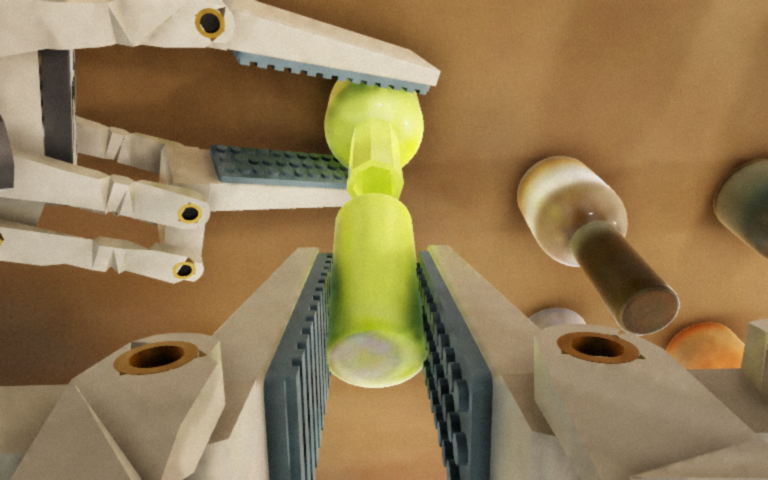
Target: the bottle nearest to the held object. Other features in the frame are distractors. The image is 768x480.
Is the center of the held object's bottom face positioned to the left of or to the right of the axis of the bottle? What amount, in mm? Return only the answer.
1 mm left
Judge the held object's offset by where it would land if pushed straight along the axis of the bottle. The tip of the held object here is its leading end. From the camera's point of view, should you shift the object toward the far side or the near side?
The near side
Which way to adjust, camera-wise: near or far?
Near.
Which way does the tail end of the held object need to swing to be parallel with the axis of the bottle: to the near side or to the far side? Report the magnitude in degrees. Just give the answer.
10.8° to the near side
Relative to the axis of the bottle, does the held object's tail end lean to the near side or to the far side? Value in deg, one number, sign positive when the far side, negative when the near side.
+10.8
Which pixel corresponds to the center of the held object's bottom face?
(373, 222)
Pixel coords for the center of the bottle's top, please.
(375, 186)
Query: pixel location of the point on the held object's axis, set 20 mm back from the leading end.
(374, 287)
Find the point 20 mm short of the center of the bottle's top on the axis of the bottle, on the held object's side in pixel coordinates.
(376, 228)
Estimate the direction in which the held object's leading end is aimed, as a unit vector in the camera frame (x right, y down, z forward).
[-0.03, -0.65, 0.76]
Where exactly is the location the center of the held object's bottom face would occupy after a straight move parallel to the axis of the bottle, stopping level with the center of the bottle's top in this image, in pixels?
(373, 209)
